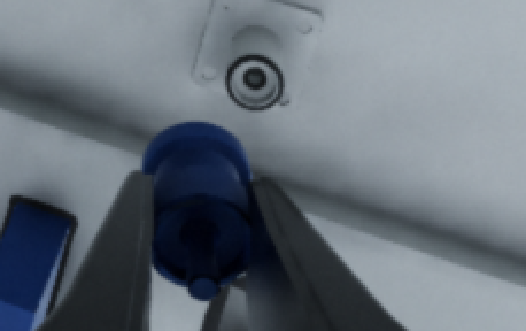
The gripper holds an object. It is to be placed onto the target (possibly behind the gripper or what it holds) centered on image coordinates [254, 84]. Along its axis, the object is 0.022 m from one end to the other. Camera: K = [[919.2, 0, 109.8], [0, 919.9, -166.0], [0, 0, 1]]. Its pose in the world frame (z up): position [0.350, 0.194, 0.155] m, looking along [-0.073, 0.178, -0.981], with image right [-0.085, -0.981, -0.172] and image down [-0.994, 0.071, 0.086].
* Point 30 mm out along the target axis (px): (249, 177)
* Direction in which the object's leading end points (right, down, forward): [0.05, -0.26, 0.97]
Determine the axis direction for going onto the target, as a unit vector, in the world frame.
[0.00, 0.00, -1.00]
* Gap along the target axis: 14.4 mm
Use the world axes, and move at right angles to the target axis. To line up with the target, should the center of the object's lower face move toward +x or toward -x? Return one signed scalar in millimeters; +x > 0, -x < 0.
+5.8
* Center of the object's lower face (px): (195, 167)
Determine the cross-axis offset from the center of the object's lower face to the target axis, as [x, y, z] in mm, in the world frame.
[5.8, -7.9, 0.0]
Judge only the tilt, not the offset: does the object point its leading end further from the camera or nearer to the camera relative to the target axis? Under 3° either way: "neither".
Nearer
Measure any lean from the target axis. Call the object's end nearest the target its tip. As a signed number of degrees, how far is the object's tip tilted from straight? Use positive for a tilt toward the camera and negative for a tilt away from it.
+9°
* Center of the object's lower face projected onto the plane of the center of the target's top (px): (203, 123)
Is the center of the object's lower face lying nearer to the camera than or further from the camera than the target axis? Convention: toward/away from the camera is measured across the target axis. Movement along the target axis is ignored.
Further
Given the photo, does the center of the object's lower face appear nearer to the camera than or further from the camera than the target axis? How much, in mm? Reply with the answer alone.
Further, 7.2 mm
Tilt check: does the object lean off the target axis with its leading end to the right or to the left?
Left
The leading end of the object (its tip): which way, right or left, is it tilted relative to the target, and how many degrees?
Left, 8°
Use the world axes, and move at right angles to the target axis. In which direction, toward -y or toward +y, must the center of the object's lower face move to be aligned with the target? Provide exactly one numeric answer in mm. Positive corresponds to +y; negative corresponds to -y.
-7.9
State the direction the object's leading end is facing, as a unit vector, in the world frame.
[0.18, 0.11, -0.98]
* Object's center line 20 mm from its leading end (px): (202, 276)
